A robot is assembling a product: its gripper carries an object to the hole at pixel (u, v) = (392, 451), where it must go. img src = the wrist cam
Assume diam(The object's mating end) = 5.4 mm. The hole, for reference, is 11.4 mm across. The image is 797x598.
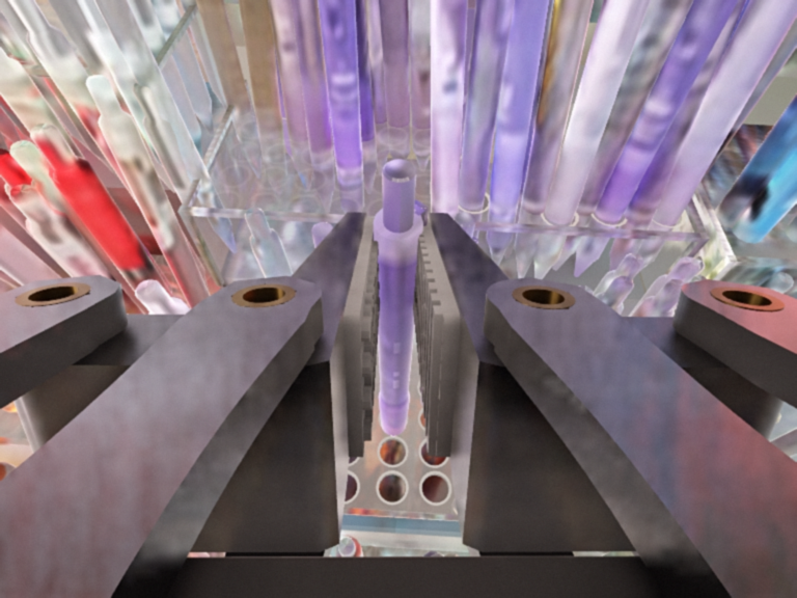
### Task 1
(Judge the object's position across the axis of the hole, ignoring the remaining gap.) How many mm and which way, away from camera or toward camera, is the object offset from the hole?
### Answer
5 mm away from the camera.
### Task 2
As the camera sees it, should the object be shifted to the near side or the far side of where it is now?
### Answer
the near side
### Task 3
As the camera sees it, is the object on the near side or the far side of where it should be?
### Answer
the far side
